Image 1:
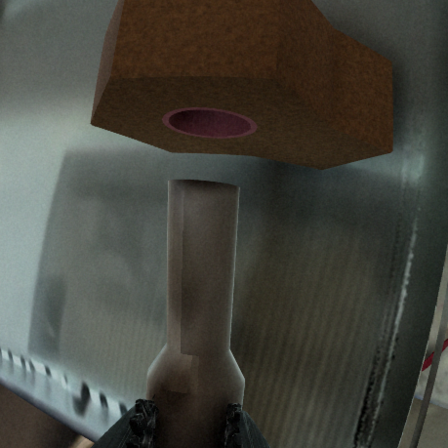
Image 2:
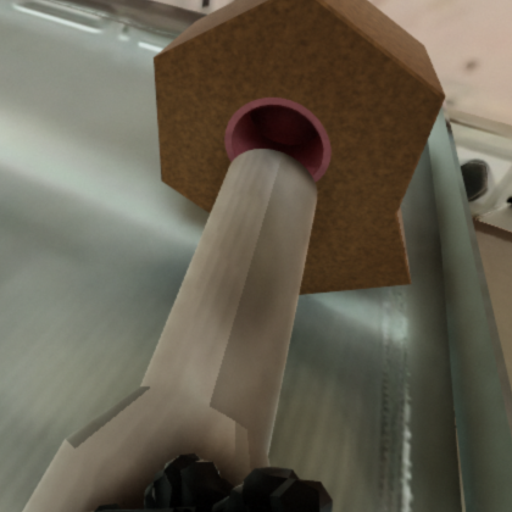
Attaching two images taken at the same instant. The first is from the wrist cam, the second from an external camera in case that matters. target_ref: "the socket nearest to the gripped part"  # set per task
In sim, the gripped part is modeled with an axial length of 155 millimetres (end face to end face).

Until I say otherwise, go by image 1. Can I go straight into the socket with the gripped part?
No. Tilt the gripped part's back end 5° nearer to the camera, pivoting on its leading end. Shift the gripped part 2 mm further from the camera. Then slide it straight in.
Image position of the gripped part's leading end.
(204,182)
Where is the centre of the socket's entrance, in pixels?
(209,124)
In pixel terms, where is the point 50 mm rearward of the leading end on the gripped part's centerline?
(187,387)
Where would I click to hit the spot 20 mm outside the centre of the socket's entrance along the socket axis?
(202,202)
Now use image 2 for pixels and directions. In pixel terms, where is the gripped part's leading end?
(271,186)
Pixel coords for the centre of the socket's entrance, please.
(277,147)
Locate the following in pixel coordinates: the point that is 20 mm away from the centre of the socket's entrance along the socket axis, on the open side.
(258,207)
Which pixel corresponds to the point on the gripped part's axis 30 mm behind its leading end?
(215,340)
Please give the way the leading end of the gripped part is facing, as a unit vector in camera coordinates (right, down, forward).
[0.34, -0.62, 0.71]
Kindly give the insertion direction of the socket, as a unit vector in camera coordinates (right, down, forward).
[0.29, -0.58, 0.77]
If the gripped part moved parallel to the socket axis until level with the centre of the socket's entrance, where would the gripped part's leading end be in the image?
(283,142)
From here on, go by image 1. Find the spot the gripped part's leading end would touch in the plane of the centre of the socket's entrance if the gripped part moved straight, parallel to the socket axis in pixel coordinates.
(209,121)
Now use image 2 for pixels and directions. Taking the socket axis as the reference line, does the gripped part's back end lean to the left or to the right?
left
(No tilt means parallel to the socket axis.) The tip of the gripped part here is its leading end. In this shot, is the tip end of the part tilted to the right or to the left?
It's tilted to the right.
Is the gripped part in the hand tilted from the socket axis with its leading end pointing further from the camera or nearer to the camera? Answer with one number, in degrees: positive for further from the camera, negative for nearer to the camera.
-4
